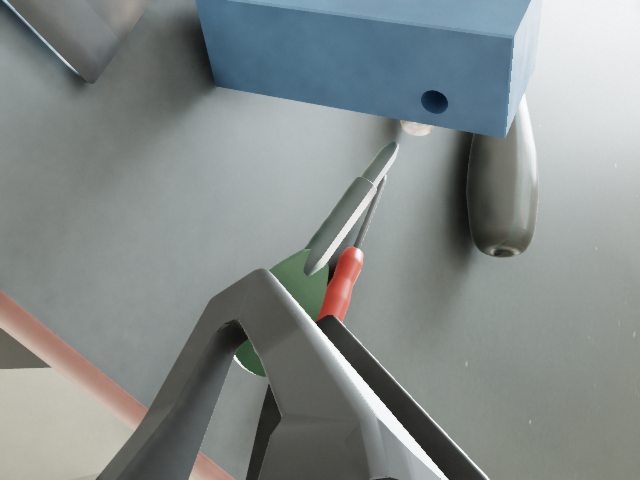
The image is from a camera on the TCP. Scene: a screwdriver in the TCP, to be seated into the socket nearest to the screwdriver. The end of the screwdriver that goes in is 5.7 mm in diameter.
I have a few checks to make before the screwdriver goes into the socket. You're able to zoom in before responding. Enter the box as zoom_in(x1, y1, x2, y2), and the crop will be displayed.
zoom_in(270, 60, 450, 240)
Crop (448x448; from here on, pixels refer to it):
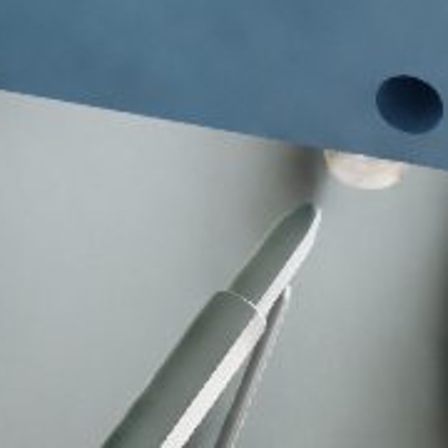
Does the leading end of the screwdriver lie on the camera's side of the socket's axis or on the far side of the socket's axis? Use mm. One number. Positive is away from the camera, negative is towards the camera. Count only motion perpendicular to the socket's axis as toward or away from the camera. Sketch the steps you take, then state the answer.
Leading end at (313, 207), socket at (409, 104)
Gap along the axis ≈ 11.3 mm
Pushed straight in, it lands at (353, 135)
Its miss has a component of 52.9 px away from the camera
Scale that way ≈ 8.29 px/mm
Offset = 52.9 / 8.29 = 6.4 mm
Answer: 6.4
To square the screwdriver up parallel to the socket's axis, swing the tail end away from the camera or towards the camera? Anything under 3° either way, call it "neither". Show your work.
If it were straight, the screwdriver would be seen about 44° from end-on
It's seen about 63° from end-on
Its tail end leans 63 - 44 = 19° away from the camera, so its leading end points towards the camera
Answer: towards
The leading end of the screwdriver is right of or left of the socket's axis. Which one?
left
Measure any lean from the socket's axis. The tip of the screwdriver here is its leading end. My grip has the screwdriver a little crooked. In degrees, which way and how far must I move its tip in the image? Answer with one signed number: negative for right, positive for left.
6°
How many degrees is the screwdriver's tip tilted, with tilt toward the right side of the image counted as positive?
6°
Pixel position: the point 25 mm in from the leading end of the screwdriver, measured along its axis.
(161, 415)
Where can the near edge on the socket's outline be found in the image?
(423, 80)
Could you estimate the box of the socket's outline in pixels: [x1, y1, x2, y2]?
[376, 75, 443, 133]
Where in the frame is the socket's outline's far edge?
(395, 129)
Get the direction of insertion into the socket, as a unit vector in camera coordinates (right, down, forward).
[0.40, -0.69, 0.61]
